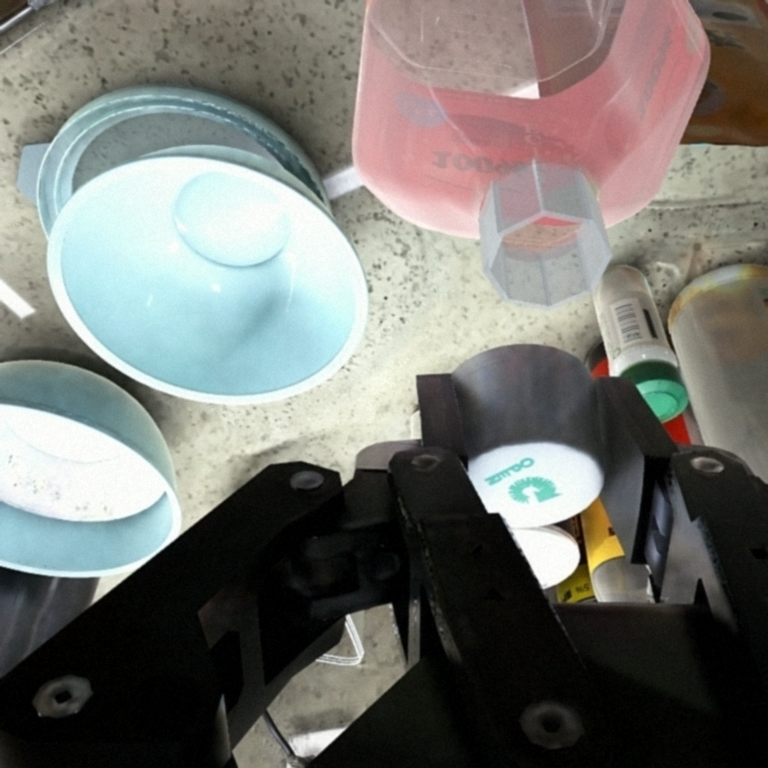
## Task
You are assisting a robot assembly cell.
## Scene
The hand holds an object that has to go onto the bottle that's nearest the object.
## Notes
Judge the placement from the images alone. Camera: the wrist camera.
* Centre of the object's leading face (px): [516, 397]
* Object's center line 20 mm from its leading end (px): [526, 473]
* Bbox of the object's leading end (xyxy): [439, 342, 595, 444]
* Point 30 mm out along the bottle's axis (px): [563, 362]
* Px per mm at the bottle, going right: 4.8
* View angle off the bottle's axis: 39 degrees
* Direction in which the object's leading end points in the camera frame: [0.01, -0.73, 0.68]
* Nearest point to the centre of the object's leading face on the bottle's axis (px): [559, 334]
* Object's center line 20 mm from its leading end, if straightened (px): [525, 472]
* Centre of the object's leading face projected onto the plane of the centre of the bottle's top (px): [508, 326]
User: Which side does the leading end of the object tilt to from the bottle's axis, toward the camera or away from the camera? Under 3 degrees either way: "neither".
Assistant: neither
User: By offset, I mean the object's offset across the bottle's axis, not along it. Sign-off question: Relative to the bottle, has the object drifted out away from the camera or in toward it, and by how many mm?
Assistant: Out away from the camera, 16.4 mm
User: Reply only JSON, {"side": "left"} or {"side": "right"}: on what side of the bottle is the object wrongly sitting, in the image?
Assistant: {"side": "left"}
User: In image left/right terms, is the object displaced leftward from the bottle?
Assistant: Yes
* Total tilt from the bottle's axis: 1 degree
